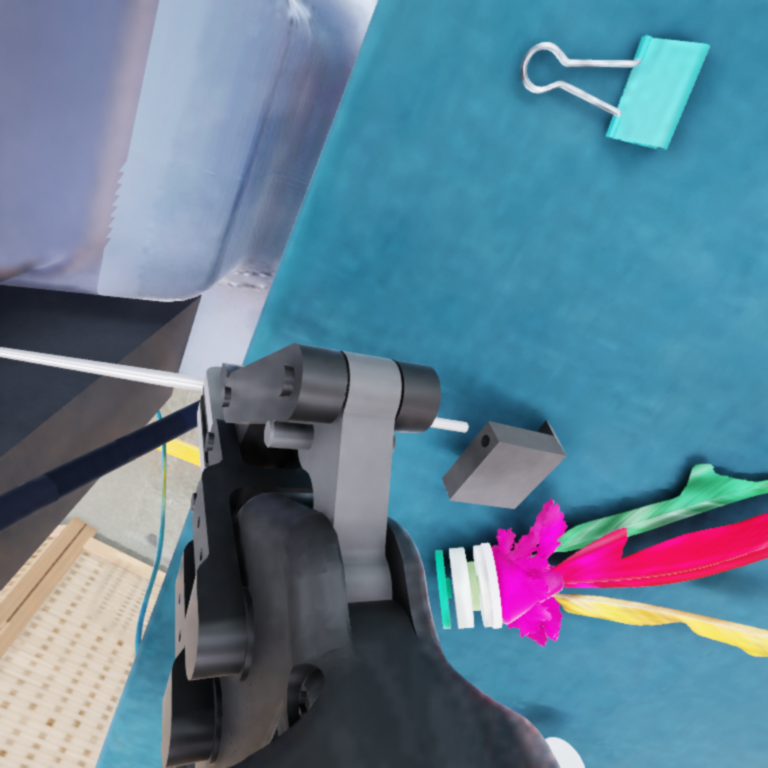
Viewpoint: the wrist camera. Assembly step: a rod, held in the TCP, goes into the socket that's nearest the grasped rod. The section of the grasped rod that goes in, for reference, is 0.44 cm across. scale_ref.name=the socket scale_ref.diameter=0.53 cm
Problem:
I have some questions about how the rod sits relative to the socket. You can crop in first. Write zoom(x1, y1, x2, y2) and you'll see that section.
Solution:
zoom(410, 390, 510, 490)
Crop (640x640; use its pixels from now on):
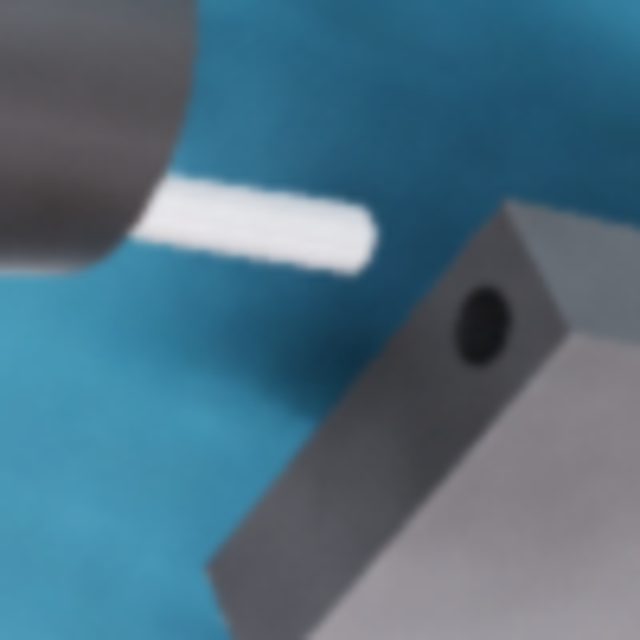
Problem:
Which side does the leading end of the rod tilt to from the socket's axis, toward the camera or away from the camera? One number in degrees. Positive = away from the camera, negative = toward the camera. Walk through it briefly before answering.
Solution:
Leading end at [360, 240]
10 mm back along its center line: [231, 219]
If it were straight, that would be at [238, 214]
The difference has a component of 6.8 px away from the camera
At about 8.96 px/mm, that's 6.8 / 8.96 = 0.8 mm
Its back end leans asin(0.8 / 10) = 5° that way, so its leading end points toward the camera
So: -5
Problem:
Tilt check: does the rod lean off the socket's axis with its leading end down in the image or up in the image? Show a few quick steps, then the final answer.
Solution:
Leading end at [360, 240]
10 mm back along its center line: [231, 219]
If it were straight, that would be at [238, 214]
The difference has a component of 6.6 px down in the image
At about 15.43 px/mm, that's 6.6 / 15.43 = 0.4 mm
Its back end leans asin(0.4 / 10) = 2° that way, so its leading end points up in the image
So: up
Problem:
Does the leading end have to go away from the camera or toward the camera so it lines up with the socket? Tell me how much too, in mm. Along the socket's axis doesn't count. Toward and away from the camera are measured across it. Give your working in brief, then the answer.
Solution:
Leading end at [360, 240], socket at [482, 326]
Gap along the axis ≈ 5.9 mm
Pushed straight in, it lands at [430, 255]
Its miss has a component of 65.0 px away from the camera
Scale that way ≈ 9.74 px/mm
Offset = 65.0 / 9.74 = 6.7 mm
So: toward, 6.7 mm
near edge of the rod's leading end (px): [378, 244]
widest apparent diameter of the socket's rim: 81 px
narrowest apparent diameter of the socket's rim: 52 px
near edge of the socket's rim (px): [508, 331]
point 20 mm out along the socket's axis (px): [234, 275]
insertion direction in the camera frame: [0.86, 0.21, 0.46]
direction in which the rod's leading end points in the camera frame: [0.90, 0.17, 0.39]
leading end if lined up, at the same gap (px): [411, 311]
